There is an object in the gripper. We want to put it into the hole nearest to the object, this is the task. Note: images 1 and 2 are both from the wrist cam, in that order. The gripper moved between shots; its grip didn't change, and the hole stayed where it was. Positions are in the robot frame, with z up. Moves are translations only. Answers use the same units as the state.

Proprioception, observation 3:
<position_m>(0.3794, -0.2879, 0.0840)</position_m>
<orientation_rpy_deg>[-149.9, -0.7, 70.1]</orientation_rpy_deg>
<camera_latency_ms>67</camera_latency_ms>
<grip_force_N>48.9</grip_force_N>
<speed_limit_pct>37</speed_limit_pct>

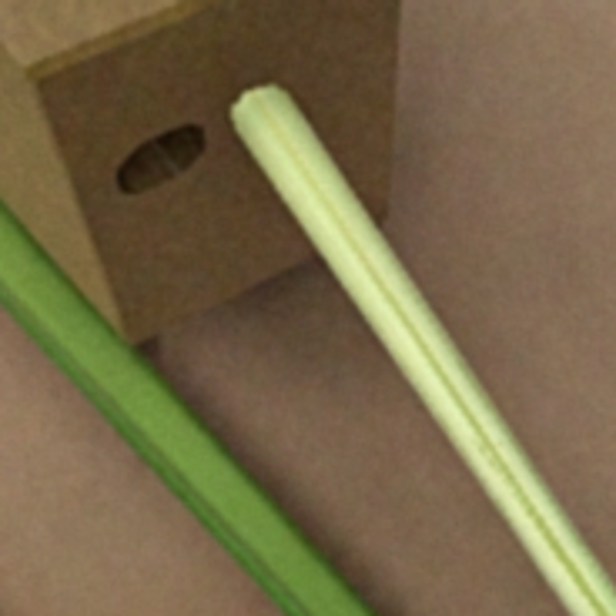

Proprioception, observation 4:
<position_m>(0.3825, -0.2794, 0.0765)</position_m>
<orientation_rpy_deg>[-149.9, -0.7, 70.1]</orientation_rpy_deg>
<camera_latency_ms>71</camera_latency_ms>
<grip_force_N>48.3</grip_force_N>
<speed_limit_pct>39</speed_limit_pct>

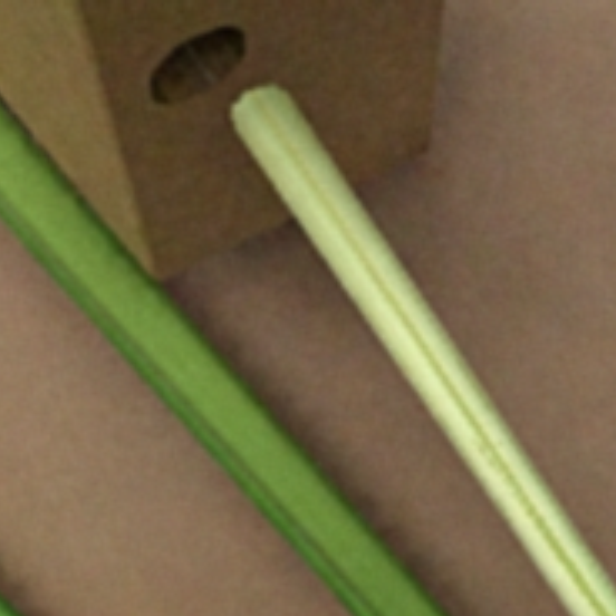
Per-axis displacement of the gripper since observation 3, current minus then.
(0.0031, 0.0085, -0.0075)

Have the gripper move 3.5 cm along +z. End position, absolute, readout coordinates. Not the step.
(0.3825, -0.2794, 0.1115)
